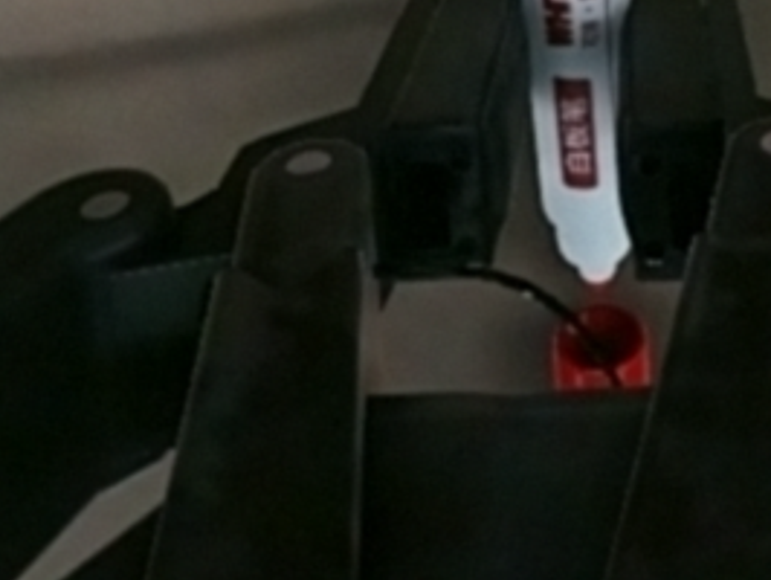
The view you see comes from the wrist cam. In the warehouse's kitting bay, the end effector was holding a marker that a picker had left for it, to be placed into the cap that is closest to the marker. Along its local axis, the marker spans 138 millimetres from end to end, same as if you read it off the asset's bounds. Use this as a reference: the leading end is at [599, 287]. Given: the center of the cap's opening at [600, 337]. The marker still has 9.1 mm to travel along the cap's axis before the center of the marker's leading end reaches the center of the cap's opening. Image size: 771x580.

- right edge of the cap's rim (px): [638, 334]
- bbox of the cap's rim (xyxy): [562, 308, 638, 367]
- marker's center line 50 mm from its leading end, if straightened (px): [590, 32]
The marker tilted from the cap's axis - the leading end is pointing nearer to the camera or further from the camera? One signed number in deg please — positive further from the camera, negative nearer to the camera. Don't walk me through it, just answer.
15
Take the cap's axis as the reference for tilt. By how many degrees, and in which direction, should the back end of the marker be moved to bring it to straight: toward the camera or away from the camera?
15°, away from the camera
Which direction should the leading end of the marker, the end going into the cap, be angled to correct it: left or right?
left
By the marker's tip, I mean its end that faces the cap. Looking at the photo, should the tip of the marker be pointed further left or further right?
It should be pointed further left.
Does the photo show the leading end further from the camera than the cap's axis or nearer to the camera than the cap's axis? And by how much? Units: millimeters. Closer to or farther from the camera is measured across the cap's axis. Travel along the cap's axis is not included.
further, 1.5 mm
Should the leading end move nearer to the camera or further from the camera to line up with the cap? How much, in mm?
nearer, 1.5 mm
